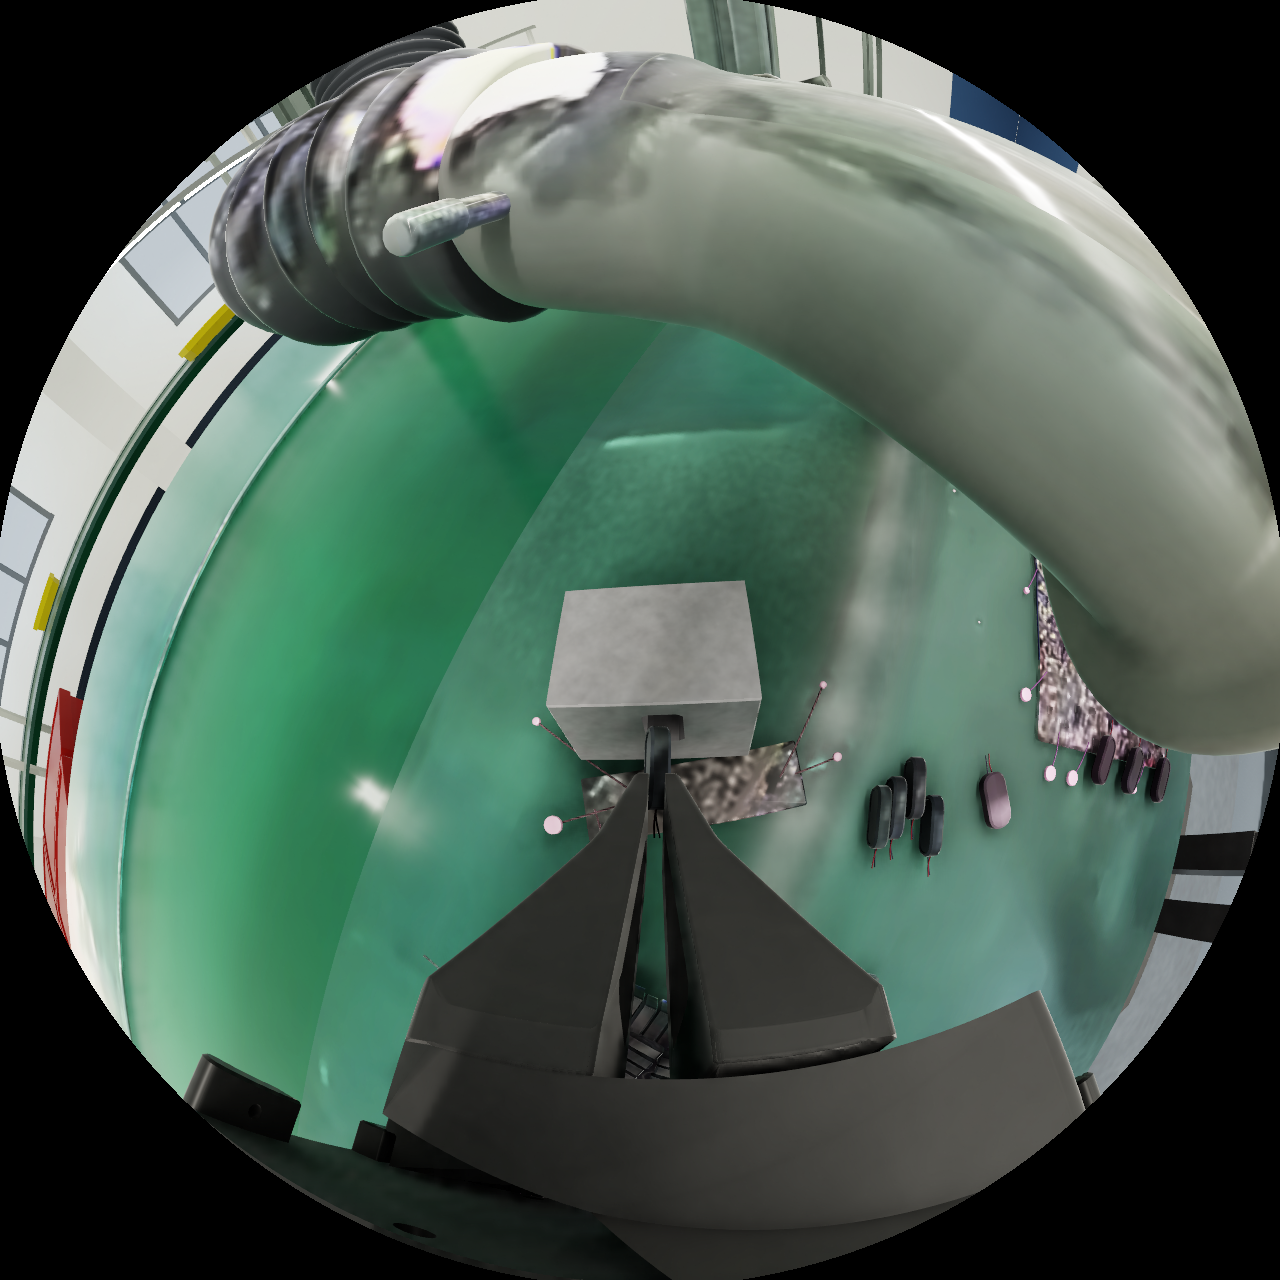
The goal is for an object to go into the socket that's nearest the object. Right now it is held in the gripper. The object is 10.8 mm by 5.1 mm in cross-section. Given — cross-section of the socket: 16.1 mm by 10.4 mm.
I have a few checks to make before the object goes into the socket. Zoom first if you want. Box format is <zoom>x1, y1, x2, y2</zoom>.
<zoom>540, 680, 760, 900</zoom>
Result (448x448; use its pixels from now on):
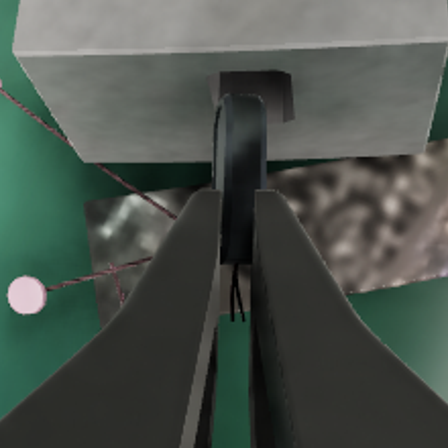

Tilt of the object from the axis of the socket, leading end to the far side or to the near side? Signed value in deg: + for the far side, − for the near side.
-11

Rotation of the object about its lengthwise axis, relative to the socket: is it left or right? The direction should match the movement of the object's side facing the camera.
Right

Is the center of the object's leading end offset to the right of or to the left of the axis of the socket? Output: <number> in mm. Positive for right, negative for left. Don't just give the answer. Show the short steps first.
Leading end at (239,95), socket at (252,99)
Gap along the axis ≈ 0.4 mm
Pushed straight in, it lands at (239,92)
Its miss has a component of 12.9 px left
Scale that way ≈ 7.82 px/mm
Offset = 12.9 / 7.82 = 1.6 mm
Final answer: -1.6

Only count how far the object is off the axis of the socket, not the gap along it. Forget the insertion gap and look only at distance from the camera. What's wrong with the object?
Too close to the camera.

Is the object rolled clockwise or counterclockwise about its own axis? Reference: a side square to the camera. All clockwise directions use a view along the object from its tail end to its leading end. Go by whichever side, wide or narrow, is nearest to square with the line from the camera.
Clockwise

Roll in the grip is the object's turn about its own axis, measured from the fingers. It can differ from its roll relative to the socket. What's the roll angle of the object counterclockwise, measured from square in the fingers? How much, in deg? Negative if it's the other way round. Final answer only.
-10
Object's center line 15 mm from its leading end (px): (237,212)
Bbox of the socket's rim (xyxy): [207, 69, 294, 124]
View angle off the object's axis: 76°
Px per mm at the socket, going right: 7.8
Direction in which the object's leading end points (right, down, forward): [0.03, -0.91, 0.42]
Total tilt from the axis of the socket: 11°
